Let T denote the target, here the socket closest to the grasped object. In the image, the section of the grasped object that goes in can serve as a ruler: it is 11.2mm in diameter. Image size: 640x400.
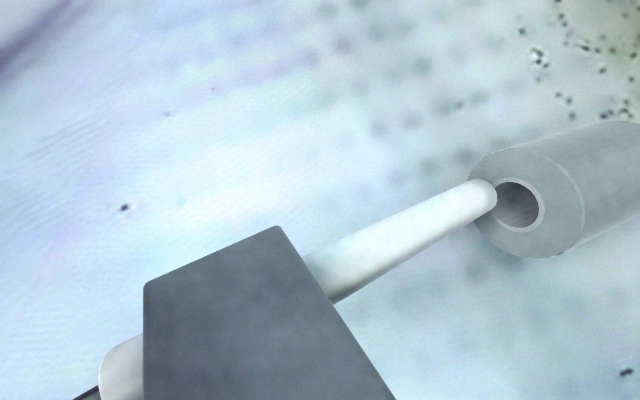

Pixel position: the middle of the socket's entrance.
[512, 205]

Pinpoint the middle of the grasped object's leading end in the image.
[482, 193]

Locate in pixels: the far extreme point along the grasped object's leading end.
[470, 198]

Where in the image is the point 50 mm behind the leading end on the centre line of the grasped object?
[338, 270]

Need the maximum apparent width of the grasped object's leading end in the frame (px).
36 px

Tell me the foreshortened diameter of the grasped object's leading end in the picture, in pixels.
28 px

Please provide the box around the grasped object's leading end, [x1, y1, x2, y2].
[467, 177, 500, 208]

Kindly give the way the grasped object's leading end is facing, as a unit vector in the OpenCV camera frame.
[0.87, -0.37, 0.33]

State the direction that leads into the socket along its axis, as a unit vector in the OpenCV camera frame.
[0.92, -0.26, 0.30]

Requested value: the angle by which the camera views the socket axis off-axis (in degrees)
39°

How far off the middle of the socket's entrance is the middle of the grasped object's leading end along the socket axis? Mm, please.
4.1 mm

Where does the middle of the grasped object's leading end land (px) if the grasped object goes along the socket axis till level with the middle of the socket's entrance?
[493, 189]

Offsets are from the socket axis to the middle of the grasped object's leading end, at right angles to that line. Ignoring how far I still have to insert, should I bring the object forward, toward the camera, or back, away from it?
I should bring it forward.

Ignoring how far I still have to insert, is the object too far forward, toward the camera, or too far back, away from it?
It's too far back.

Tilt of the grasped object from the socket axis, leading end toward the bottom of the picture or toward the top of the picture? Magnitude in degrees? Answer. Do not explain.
Up, 7°

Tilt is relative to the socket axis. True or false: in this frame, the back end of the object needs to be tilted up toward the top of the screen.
True

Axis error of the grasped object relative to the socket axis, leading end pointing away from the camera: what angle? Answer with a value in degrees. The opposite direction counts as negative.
1

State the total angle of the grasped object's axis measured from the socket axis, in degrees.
7°
